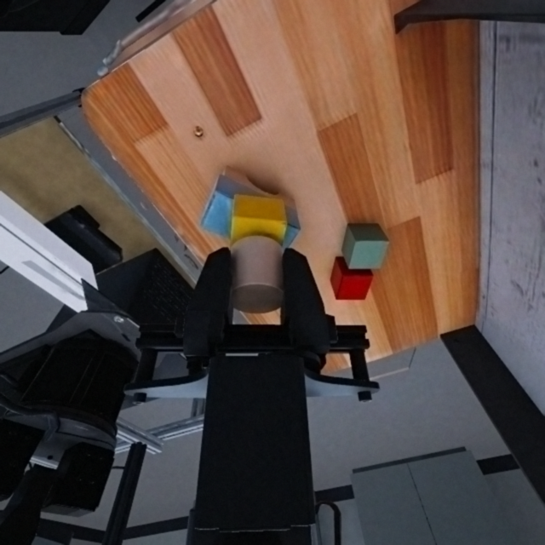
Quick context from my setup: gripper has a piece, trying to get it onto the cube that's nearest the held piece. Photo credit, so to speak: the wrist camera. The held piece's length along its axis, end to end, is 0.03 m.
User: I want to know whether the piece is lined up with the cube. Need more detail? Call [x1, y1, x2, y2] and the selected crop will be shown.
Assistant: [170, 190, 300, 320]
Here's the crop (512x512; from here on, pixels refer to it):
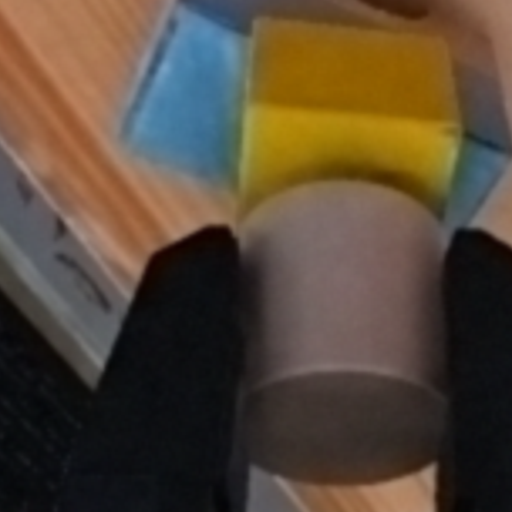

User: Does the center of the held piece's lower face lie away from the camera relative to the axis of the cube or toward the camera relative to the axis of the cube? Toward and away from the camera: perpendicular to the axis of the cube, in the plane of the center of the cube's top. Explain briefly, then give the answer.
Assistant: Leading end at x=341, y=246, cube at x=343, y=206
Gap along the axis ≈ 5.4 mm
Pushed straight on, it lands at x=340, y=224
Its miss has a component of 18.4 px away from the camera
Scale that way ≈ 5.83 px/mm
Offset = 18.4 / 5.83 = 3.2 mm
=> away

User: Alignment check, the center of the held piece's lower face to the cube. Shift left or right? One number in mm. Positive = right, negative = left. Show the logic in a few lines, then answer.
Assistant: Leading end at x=341, y=246, cube at x=343, y=206
Gap along the axis ≈ 5.4 mm
Pushed straight on, it lands at x=340, y=224
Its miss has a component of 2.9 px left
Scale that way ≈ 7.06 px/mm
Offset = 2.9 / 7.06 = 0.4 mm
=> 0.4

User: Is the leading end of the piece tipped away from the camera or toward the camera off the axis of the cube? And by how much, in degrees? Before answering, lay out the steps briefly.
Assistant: If it were straight, the piece would be seen about 36° from end-on
It's seen about 50° from end-on
Its rear end leans 50 - 36 = 14° away from the camera, so its leading end points toward the camera
=> toward, 14°

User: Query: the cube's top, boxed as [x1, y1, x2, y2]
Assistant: [231, 106, 465, 294]

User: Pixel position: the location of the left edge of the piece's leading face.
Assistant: x=235, y=246

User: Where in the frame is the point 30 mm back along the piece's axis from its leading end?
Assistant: x=339, y=431

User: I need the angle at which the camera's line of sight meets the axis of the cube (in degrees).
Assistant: 34°

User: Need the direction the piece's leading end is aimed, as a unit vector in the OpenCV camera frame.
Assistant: [-0.02, -0.81, 0.59]
